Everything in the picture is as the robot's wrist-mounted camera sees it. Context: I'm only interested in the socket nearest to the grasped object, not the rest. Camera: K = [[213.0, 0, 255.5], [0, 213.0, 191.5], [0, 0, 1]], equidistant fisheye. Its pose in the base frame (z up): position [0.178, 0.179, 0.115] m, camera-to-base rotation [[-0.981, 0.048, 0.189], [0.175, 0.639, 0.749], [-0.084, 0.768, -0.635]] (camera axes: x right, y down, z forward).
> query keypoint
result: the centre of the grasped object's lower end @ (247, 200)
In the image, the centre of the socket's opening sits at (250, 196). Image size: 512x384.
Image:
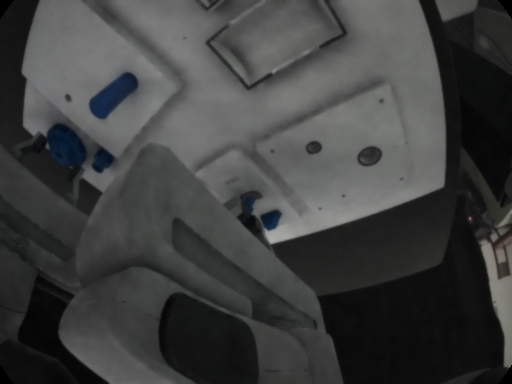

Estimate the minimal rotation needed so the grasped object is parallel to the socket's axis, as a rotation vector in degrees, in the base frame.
[-2, -14, 0]

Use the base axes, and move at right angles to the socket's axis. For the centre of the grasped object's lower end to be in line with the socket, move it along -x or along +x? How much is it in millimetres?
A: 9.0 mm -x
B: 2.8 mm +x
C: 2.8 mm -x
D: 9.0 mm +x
C

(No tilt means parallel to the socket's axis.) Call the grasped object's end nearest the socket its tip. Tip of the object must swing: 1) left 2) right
1

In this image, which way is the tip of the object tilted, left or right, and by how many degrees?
Right, 14 degrees

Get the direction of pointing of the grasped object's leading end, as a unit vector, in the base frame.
[-0.24, 0.04, -0.97]

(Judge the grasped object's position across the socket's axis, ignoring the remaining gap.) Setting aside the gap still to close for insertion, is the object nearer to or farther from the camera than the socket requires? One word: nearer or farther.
farther

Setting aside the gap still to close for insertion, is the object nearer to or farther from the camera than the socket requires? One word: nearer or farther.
farther

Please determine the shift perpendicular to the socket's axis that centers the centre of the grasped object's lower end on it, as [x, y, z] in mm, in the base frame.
[-2.8, -1.8, 0.0]

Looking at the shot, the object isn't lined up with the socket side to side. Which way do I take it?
Right

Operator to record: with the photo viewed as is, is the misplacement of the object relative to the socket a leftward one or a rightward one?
Leftward

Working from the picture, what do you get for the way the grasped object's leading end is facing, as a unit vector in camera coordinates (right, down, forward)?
[0.33, -0.73, 0.60]

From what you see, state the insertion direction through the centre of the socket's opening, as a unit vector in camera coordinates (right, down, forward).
[0.08, -0.77, 0.64]

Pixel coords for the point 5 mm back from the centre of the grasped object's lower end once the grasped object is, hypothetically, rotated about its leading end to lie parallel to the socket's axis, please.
(247, 204)

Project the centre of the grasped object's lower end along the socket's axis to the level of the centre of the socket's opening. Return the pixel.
(248, 198)

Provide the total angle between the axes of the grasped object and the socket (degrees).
14°
